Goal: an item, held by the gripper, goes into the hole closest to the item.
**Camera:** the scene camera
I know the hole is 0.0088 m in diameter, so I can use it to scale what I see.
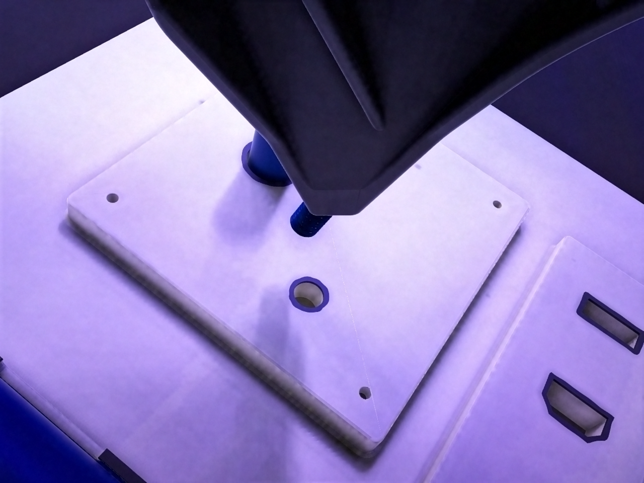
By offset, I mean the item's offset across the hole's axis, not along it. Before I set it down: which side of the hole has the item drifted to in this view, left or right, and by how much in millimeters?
Left, 9 millimeters

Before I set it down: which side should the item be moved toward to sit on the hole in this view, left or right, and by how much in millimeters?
Right, 9 millimeters

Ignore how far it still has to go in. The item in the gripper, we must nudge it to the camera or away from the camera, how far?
To the camera, 7 mm.

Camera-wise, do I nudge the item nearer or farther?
nearer

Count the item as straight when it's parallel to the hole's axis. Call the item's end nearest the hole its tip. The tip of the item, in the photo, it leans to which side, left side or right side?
left
